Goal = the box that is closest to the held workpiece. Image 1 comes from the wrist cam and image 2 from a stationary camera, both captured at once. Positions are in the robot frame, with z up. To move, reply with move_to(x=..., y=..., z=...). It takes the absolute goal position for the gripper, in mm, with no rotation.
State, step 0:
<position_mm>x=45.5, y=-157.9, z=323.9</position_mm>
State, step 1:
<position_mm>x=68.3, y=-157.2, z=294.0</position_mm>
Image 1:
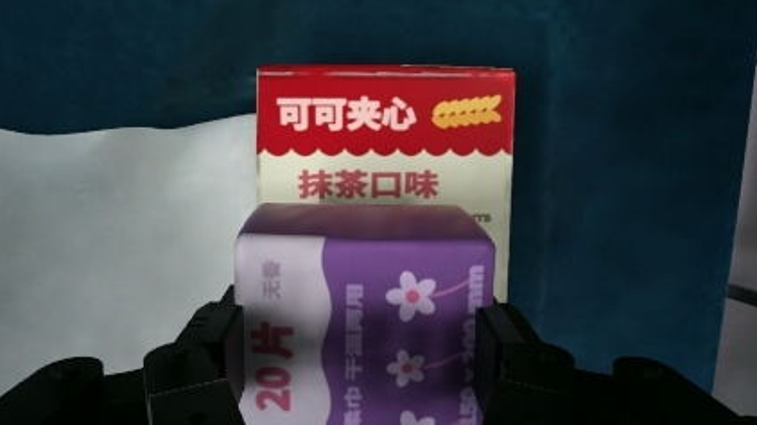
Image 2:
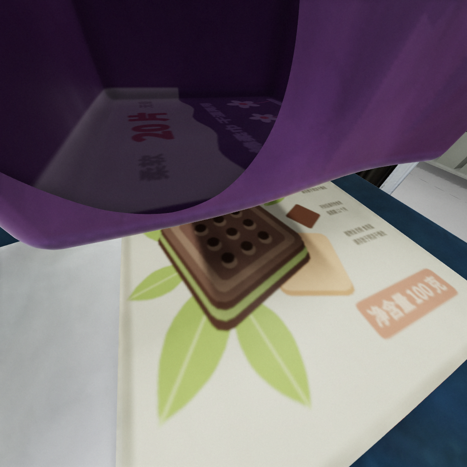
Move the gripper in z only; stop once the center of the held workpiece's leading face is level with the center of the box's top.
move_to(x=68.3, y=-157.2, z=264.4)
